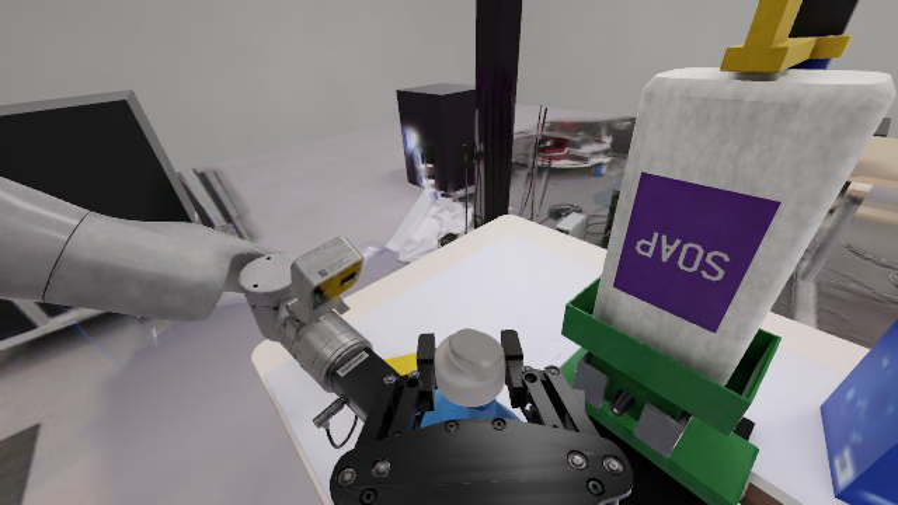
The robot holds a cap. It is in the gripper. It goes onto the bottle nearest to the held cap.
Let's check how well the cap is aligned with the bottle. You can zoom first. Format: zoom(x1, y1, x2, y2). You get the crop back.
zoom(390, 330, 540, 480)
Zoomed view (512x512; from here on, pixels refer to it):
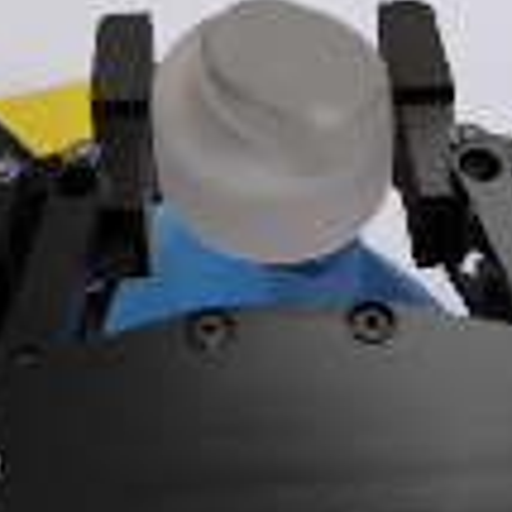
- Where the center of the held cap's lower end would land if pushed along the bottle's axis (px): (278, 279)
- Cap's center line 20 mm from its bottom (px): (270, 59)
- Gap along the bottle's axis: 30 mm
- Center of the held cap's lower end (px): (273, 155)
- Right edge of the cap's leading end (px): (393, 155)

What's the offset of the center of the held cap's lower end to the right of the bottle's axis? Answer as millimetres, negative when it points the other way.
-4

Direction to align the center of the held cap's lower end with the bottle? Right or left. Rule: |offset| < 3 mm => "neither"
Right
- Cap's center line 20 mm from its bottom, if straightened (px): (269, 58)

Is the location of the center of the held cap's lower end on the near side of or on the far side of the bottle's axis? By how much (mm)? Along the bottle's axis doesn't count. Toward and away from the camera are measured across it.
Near side, 8 mm
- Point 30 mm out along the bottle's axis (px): (303, 107)
